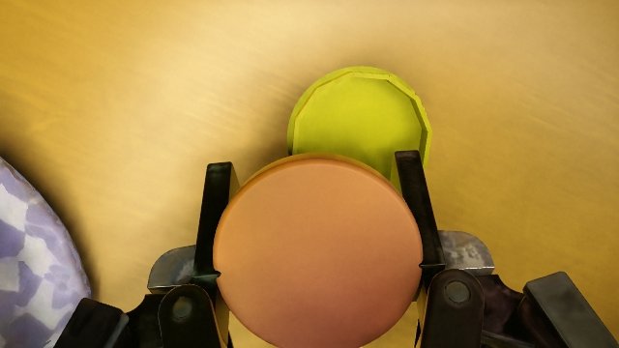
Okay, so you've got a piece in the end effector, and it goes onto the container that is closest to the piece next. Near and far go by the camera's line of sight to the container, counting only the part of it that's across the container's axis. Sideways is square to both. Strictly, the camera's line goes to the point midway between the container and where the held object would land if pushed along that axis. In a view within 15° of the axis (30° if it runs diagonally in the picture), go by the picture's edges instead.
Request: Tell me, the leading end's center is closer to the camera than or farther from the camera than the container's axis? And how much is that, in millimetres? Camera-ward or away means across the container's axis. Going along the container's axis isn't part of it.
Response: farther, 13.3 mm
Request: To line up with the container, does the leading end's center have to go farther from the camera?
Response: no
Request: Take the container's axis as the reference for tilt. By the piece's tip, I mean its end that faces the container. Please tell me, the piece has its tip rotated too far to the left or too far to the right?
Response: Too far to the right.
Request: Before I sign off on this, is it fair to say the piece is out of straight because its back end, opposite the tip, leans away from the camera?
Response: No
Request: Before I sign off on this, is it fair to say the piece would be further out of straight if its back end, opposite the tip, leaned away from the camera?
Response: No
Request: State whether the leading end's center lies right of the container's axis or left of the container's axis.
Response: left
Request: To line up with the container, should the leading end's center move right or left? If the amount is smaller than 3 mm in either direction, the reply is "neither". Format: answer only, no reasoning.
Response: right
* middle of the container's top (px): (362, 143)
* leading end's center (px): (317, 248)
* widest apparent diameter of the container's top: 142 px
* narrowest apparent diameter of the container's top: 135 px
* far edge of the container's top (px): (387, 204)
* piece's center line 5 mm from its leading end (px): (317, 255)
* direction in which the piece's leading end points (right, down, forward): [0.04, -0.22, 0.97]
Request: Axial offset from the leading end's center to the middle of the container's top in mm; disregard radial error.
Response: Can't tell exactly when looking along the axis: about 24 to 40 mm. A look from the side would settle it.
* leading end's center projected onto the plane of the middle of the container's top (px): (310, 209)
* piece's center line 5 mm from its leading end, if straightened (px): (319, 256)
